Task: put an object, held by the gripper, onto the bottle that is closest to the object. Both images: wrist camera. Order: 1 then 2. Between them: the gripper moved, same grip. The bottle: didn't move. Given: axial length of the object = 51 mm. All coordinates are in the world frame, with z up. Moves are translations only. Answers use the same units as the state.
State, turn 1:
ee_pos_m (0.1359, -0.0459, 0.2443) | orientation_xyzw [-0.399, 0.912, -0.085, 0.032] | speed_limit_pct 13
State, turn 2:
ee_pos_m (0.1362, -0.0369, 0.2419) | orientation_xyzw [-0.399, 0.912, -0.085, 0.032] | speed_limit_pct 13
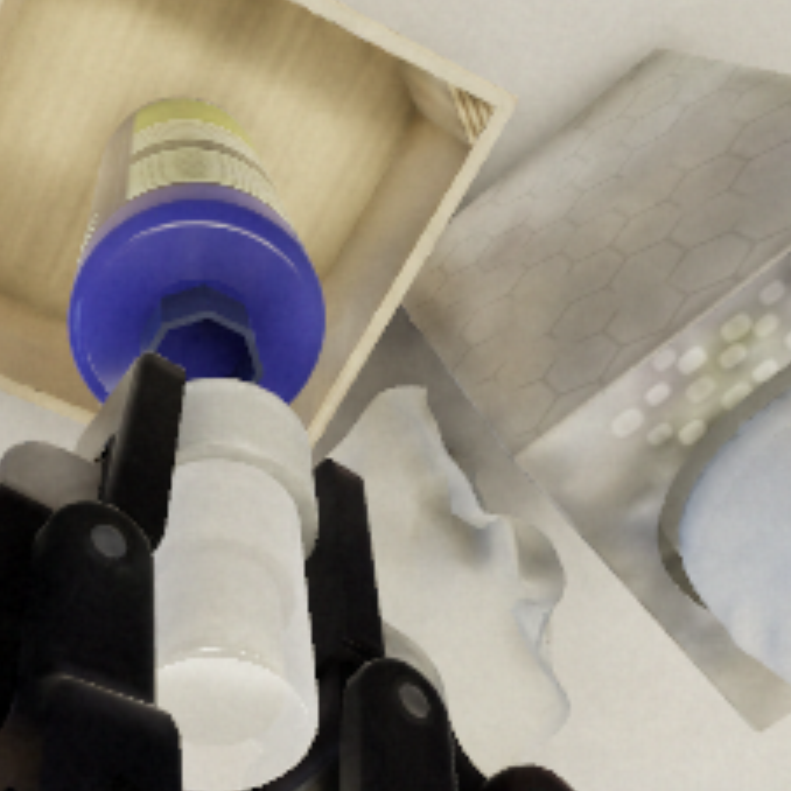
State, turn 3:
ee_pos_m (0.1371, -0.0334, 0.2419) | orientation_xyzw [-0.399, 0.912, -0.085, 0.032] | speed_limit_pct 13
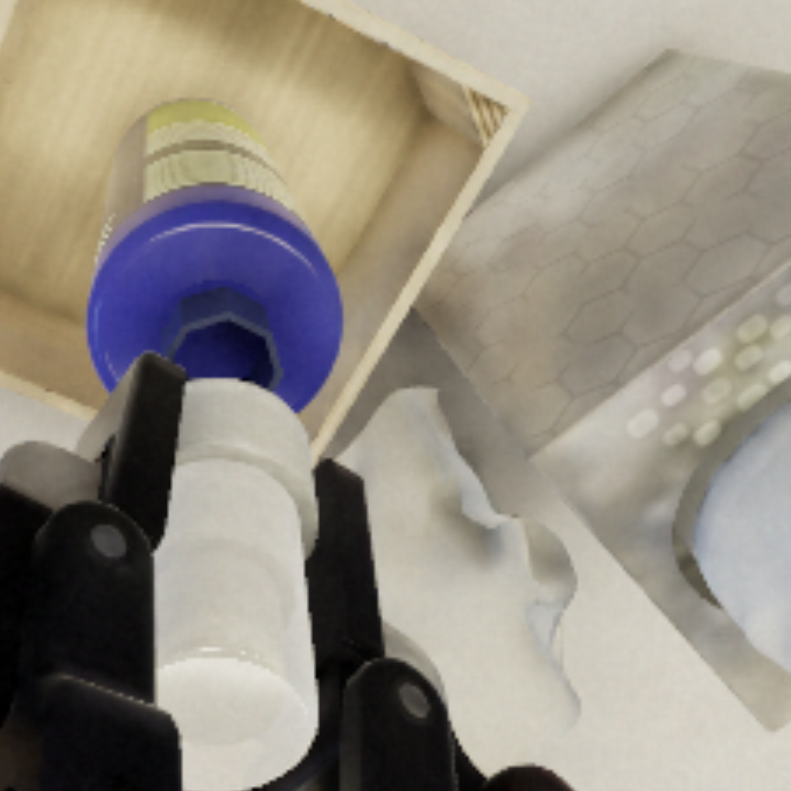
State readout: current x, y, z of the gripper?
(0.1371, -0.0334, 0.2419)
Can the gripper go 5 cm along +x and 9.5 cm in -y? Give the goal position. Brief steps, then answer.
Now at (0.1371, -0.0334, 0.2419)
Move by (0.0500, -0.0950, 0.0000)
x: 0.1371 + 0.0500 = 0.1871
y: -0.0334 - 0.0950 = -0.1284
z: 0.2419 + 0.0000 = 0.2419
Answer: (0.1871, -0.1284, 0.2419)
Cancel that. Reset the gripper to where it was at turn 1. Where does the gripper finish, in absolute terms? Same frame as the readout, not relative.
(0.1359, -0.0459, 0.2443)
